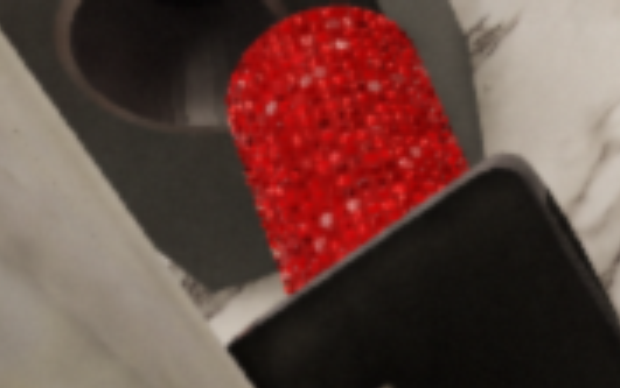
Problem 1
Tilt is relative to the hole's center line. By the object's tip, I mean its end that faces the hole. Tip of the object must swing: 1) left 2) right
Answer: 2
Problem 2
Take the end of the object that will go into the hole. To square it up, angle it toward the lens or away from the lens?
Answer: Toward the lens
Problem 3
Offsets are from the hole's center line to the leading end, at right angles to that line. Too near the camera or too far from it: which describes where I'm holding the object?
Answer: Too near the camera.
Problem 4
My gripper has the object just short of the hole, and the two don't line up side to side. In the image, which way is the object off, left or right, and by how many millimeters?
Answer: Right, 26.2 mm
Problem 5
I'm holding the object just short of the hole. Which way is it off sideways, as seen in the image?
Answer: Right.
